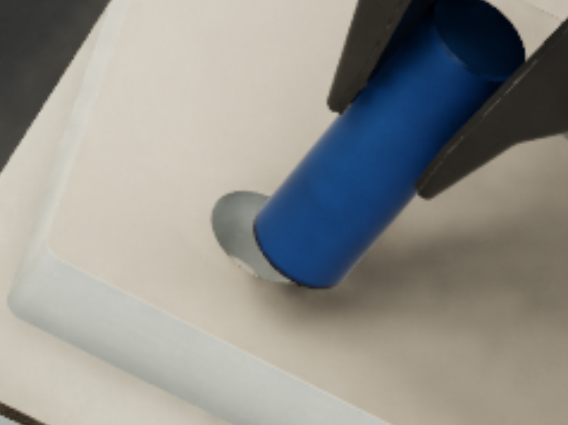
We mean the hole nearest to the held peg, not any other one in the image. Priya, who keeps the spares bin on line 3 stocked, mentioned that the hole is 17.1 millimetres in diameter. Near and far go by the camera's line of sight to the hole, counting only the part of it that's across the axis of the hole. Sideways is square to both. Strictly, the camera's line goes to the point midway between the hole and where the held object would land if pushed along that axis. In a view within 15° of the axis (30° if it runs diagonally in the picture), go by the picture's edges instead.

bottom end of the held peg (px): (299, 247)
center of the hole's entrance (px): (264, 235)
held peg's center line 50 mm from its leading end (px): (478, 35)
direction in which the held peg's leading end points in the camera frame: [-0.53, 0.59, 0.61]
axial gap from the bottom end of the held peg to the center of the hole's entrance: 9.4 mm
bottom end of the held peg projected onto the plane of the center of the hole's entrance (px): (270, 287)
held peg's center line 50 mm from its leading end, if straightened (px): (458, 22)
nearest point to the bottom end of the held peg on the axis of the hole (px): (292, 195)

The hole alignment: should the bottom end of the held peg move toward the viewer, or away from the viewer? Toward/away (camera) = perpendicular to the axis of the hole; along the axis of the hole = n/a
away

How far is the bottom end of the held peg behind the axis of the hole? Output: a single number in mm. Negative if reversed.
-8.7

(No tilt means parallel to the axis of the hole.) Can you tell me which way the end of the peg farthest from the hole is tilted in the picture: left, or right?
Right

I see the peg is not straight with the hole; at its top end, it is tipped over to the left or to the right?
It is tipped to the right.
